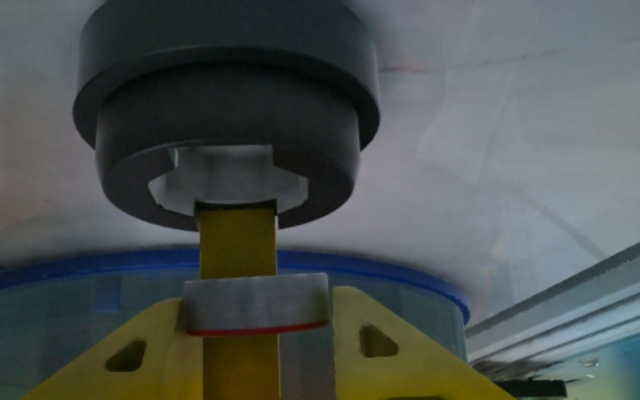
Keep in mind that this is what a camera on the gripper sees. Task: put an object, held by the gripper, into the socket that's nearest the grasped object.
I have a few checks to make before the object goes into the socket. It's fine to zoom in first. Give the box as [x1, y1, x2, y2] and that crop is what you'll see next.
[80, 40, 410, 370]
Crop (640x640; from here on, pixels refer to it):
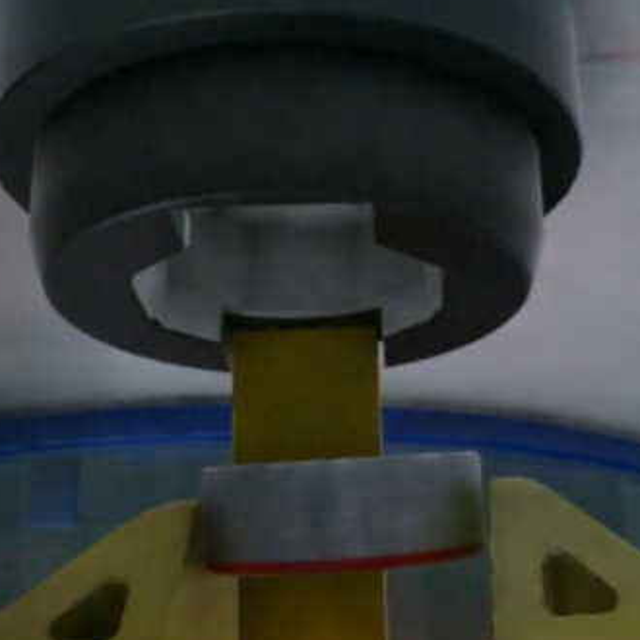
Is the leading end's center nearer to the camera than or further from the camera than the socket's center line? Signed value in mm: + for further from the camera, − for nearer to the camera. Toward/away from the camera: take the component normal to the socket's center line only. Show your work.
Leading end at (340, 459), socket at (289, 290)
Gap along the axis ≈ 15.7 mm
Pushed straight in, it lands at (338, 277)
Its miss has a component of 12.9 px nearer to the camera
Scale that way ≈ 4.59 px/mm
Offset = 12.9 / 4.59 = 2.8 mm
Answer: -2.8
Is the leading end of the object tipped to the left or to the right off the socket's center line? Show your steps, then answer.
Leading end at (340, 459)
10 mm back along its center line: (347, 587)
If it were straight, that would be at (342, 585)
The difference has a component of 5.8 px to the right
At about 12.92 px/mm, that's 5.8 / 12.92 = 0.4 mm
Its rear end leans asin(0.4 / 10) = 2° that way, so its leading end points to the left
Answer: Left
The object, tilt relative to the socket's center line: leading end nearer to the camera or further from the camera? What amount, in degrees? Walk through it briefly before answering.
If it were straight, the object would be seen about 74° from end-on
It's seen about 90° from end-on
Its rear end leans 90 - 74 = 16° further from the camera, so its leading end points nearer to the camera
Answer: 16° nearer
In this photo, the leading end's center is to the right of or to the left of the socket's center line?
Right
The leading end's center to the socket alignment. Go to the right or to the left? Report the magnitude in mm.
4.1 mm left
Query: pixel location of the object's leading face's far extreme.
(336, 459)
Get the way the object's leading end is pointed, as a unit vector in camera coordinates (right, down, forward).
[-0.06, -0.99, 0.09]
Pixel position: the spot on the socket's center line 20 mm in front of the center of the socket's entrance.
(289, 522)
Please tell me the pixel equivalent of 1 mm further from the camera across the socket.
4.5
